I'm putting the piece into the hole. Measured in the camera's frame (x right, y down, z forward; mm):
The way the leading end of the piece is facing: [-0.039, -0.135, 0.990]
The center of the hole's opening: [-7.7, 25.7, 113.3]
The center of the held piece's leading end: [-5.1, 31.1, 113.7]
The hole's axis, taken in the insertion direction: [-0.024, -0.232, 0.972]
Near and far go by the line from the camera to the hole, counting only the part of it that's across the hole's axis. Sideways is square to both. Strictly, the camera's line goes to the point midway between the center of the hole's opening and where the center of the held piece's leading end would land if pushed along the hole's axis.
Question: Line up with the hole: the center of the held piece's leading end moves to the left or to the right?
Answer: left
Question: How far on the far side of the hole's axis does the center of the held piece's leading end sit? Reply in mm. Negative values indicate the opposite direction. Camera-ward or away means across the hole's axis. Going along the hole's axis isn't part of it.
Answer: +5.1
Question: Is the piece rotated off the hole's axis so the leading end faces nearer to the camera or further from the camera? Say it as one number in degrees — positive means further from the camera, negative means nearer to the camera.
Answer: +6
